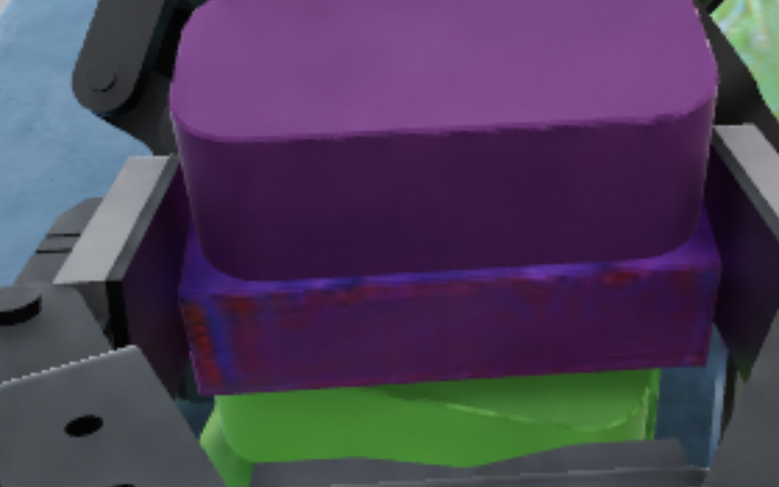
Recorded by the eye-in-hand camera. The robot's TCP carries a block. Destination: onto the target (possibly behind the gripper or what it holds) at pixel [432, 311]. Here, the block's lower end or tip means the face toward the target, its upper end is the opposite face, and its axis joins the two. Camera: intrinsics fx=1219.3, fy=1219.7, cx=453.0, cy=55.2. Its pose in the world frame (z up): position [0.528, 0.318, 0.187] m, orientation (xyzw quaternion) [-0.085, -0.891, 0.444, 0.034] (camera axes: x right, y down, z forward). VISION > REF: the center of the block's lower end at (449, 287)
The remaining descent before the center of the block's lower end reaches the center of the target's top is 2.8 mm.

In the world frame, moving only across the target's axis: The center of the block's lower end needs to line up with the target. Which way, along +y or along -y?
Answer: +y

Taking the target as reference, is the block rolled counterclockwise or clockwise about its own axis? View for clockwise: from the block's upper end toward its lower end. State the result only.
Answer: Counterclockwise

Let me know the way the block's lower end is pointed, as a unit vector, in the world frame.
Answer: [-0.01, -0.02, -1.00]

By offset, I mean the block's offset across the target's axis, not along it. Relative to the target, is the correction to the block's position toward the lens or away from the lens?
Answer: Toward the lens

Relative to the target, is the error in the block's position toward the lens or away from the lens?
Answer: Away from the lens

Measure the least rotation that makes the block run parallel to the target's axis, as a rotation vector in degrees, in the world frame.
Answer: [1, -1, 0]

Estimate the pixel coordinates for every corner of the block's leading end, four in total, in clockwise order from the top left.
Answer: (223, 215), (663, 192), (709, 371), (198, 399)

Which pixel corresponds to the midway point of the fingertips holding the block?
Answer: (446, 216)

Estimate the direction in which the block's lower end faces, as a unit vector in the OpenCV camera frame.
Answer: [0.02, 0.79, 0.62]

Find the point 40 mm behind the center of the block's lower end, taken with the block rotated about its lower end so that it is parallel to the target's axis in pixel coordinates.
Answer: (443, 51)

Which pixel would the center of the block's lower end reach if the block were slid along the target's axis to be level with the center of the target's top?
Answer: (449, 301)

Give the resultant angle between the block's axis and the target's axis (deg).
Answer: 1°
